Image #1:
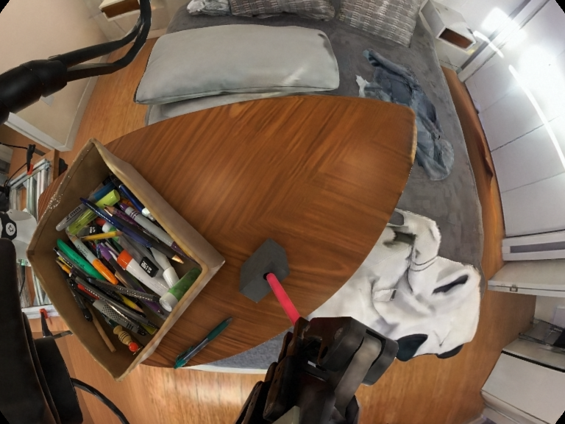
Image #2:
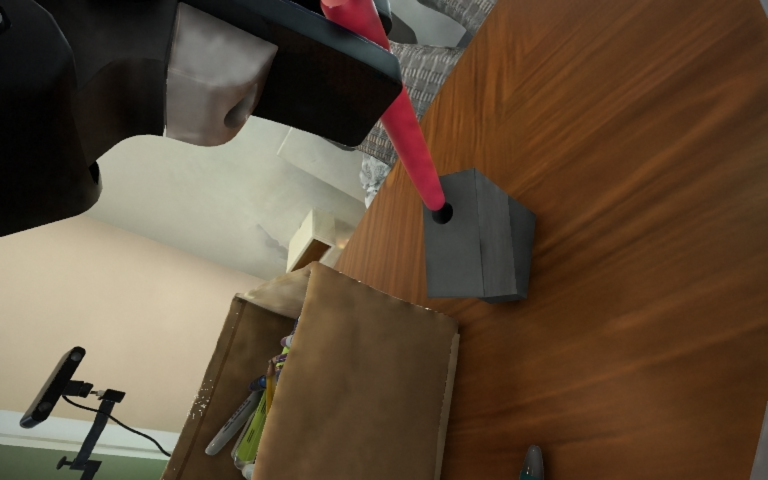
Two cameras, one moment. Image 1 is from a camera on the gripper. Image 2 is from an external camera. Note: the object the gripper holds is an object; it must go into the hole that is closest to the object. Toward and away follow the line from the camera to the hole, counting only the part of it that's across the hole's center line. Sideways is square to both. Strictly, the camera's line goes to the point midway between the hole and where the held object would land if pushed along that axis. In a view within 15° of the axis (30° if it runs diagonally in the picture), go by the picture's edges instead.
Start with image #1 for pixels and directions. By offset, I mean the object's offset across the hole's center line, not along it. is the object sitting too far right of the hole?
yes
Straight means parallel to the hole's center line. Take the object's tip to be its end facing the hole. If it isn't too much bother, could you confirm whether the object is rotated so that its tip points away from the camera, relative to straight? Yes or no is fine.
No
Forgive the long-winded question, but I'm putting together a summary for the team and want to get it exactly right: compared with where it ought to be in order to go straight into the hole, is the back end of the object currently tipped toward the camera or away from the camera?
Away
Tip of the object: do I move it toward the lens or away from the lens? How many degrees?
Away from the lens, 6°
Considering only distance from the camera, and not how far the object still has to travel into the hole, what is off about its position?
It is too close to the camera
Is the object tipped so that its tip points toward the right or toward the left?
Its tip points toward the left.
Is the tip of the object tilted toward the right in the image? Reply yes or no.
no
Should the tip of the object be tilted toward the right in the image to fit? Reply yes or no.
yes
